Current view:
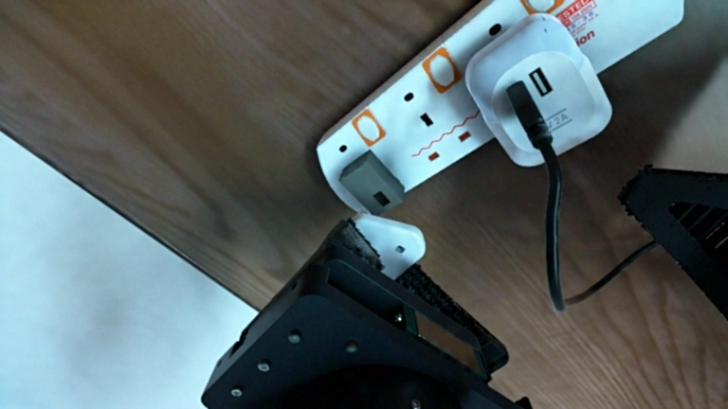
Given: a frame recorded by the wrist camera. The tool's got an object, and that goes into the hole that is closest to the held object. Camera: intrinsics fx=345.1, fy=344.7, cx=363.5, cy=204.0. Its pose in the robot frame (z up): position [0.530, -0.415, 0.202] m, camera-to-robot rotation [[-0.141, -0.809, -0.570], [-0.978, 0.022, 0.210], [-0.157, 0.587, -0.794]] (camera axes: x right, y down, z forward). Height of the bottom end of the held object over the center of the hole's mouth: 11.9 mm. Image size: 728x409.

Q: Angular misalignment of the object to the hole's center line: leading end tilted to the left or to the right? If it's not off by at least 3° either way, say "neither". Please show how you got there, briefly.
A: Leading end at (365, 213)
10 mm back along its center line: (362, 222)
If it were straight, that would be at (362, 223)
The difference has a component of 0.1 px to the right
At about 1.66 px/mm, that's 0.1 / 1.66 = 0.1 mm
Its back end leans asin(0.1 / 10) = 1° that way, so its leading end points to the left
=> neither
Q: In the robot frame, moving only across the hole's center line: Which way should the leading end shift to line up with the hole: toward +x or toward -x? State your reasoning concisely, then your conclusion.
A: Move to the right ≈ 8.3 mm, along [-0.30, -0.95, 0.00]
Move away from the viewer ≈ -4.9 mm, along [-0.95, 0.30, 0.00]
x: 8.3 × -0.3 + -4.9 × -0.95 = 2.2 mm
=> +x
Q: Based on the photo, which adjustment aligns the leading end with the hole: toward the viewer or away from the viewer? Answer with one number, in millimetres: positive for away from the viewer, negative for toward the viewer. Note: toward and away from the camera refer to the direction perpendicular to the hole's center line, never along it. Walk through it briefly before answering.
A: Leading end at (365, 213), hole at (381, 198)
Gap along the axis ≈ 11.9 mm
Pushed straight in, it lands at (367, 201)
Its miss has a component of 6.0 px away from the viewer
Scale that way ≈ 1.24 px/mm
Offset = 6.0 / 1.24 = 4.8 mm
=> -4.8
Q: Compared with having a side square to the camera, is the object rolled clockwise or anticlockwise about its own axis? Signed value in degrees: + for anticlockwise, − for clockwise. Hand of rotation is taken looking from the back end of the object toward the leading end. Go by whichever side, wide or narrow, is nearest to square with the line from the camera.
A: -23
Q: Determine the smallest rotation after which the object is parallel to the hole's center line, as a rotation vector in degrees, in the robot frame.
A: [-1, -1, 0]
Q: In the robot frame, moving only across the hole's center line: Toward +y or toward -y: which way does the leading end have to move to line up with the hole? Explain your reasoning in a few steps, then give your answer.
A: Move to the right ≈ 8.3 mm, along [-0.30, -0.95, 0.00]
Move away from the viewer ≈ -4.9 mm, along [-0.95, 0.30, 0.00]
y: 8.3 × -0.95 + -4.9 × 0.3 = -9.4 mm
=> -y
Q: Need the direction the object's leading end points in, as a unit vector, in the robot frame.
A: [-0.01, 0.01, -1.00]
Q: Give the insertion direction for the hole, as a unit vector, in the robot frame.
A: [0.00, 0.00, -1.00]
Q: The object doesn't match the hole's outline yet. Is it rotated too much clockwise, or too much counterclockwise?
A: It's rotated too much counterclockwise.
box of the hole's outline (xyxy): [372, 190, 391, 206]
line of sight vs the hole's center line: 36°
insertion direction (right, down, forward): [0.16, -0.59, 0.79]
